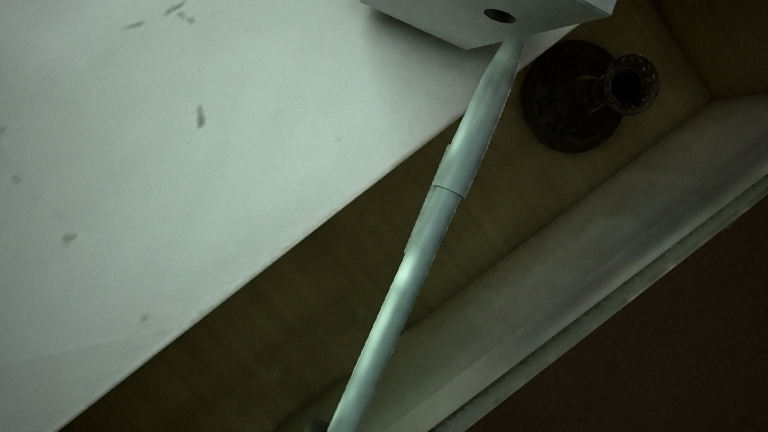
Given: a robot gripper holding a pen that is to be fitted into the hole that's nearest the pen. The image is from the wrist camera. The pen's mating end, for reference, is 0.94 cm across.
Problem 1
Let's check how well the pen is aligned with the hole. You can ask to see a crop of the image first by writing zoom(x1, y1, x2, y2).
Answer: zoom(440, 0, 630, 190)
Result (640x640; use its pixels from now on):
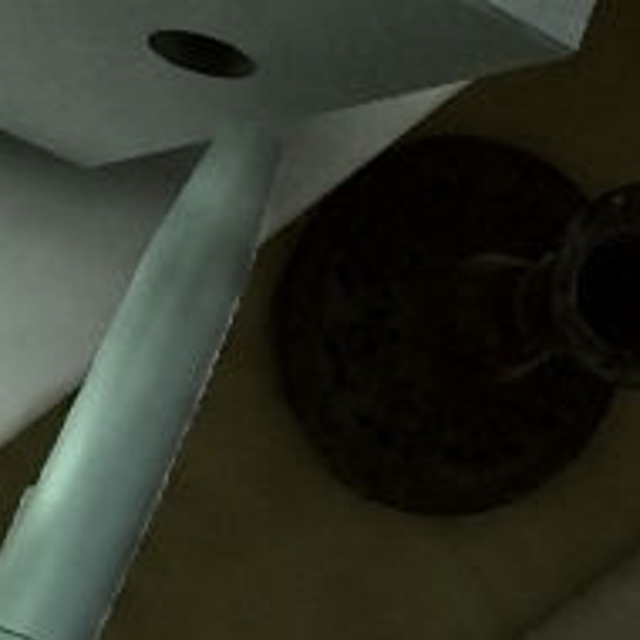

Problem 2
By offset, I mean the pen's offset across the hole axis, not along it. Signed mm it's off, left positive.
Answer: -6.9 mm

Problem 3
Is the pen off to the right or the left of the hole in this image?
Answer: The right

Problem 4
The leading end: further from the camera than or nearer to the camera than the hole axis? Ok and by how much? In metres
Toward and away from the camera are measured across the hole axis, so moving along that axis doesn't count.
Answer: nearer, 0.0026 m

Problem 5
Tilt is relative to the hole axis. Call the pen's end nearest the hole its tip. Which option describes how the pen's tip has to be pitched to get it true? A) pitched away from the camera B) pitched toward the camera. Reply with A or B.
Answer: B

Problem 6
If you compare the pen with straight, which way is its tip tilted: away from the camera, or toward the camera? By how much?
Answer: Away from the camera, 9 degrees

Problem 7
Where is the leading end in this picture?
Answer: x=253, y=138

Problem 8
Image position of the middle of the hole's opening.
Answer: x=201, y=54

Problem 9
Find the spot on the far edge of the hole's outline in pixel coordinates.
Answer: x=196, y=73

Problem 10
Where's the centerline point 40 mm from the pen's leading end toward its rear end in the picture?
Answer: x=76, y=539

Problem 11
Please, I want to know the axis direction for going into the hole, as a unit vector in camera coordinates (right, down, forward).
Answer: [0.32, -0.95, -0.07]

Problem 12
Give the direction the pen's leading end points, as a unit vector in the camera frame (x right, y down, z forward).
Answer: [0.41, -0.91, 0.08]

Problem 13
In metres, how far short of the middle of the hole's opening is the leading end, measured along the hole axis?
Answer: 0.0066 m

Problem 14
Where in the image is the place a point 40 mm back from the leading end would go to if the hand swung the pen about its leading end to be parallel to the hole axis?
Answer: x=108, y=561

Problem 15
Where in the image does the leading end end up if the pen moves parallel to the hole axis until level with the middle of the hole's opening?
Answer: x=277, y=67

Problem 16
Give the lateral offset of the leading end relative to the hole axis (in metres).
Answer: 0.0073 m

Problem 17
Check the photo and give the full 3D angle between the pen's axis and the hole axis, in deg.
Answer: 10°
